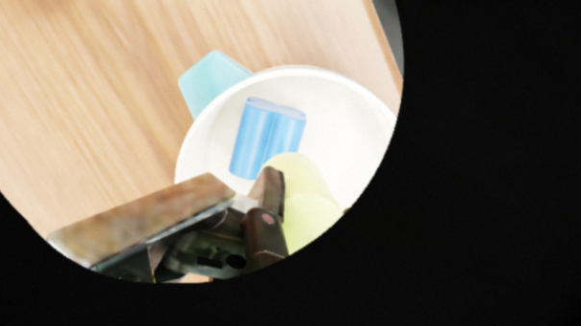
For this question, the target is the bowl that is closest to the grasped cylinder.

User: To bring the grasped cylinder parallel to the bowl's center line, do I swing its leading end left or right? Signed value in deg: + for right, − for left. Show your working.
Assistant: Leading end at [289, 184]
50 mm back along its center line: [302, 226]
If it were straight, that would be at [289, 226]
The difference has a component of 13.1 px right
At about 2.77 px/mm, that's 13.1 / 2.77 = 4.7 mm
Its back end leans asin(4.7 / 50) = 5° that way, so its leading end points left
=> 5
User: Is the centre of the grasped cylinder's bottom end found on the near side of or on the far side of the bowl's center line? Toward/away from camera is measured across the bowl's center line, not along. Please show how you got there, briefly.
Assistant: Leading end at [289, 184], bowl at [296, 194]
Gap along the axis ≈ 29.4 mm
Pushed straight in, it lands at [289, 166]
Its miss has a component of 28.2 px to the near side
Scale that way ≈ 1.88 px/mm
Offset = 28.2 / 1.88 = 15.0 mm
=> Near side
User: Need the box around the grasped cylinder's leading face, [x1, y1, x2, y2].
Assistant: [256, 151, 322, 215]
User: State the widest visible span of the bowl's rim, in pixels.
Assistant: 233
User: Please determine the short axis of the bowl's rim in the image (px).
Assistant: 220
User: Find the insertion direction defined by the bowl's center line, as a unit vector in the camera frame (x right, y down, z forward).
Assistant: [-0.02, -0.35, 0.94]
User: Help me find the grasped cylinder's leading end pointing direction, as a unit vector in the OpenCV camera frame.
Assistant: [-0.11, -0.34, 0.93]
